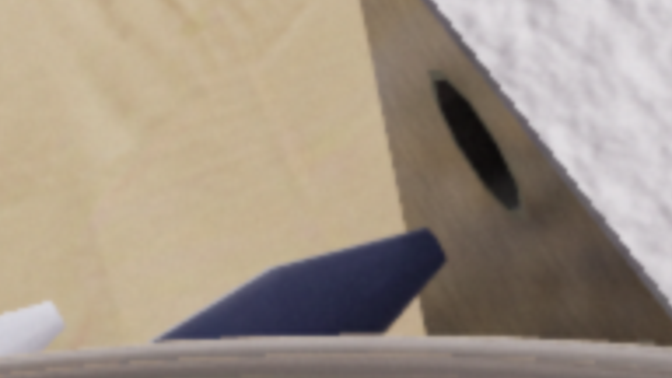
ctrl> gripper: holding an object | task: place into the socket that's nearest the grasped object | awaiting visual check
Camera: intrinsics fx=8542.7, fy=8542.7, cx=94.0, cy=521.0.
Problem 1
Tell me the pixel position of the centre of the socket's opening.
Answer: (477, 145)
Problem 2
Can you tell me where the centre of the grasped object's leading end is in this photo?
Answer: (435, 244)
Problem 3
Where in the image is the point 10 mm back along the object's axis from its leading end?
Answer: (331, 308)
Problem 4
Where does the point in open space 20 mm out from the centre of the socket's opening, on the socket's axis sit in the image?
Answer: (268, 272)
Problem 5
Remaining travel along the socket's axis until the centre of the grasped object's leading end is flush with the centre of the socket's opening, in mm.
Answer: 6.7 mm
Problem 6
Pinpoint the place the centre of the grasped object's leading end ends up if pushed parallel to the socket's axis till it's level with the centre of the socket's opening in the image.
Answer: (505, 201)
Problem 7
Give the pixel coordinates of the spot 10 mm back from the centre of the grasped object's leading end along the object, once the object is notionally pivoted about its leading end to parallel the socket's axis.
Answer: (331, 307)
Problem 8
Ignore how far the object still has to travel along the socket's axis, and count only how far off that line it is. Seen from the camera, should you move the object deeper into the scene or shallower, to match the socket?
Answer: Shallower
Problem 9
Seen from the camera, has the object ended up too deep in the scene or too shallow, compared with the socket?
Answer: Too deep
